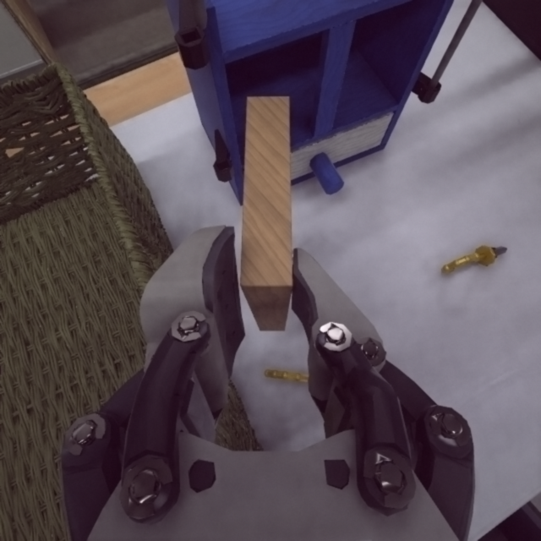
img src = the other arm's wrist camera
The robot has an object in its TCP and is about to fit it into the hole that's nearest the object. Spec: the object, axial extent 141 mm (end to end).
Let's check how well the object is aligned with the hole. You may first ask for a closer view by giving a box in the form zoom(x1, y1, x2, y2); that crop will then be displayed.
zoom(160, 0, 260, 100)
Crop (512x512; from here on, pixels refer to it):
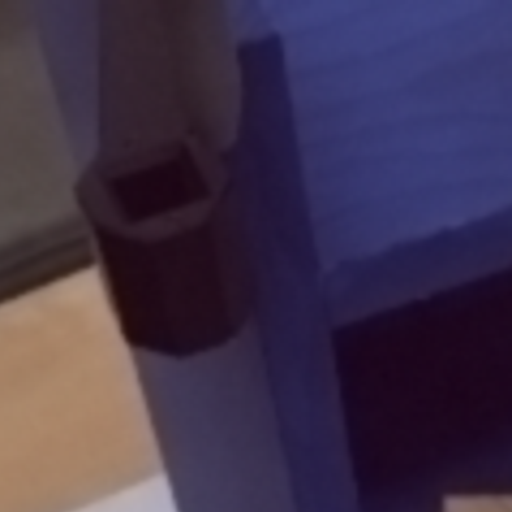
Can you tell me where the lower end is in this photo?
(218, 143)
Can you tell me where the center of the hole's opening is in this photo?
(154, 181)
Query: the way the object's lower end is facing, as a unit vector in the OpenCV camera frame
[0.02, 0.44, 0.90]
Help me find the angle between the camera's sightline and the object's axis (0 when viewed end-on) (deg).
65
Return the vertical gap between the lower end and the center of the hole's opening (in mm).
2.4
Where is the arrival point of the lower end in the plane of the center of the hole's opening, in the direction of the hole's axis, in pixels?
(223, 170)
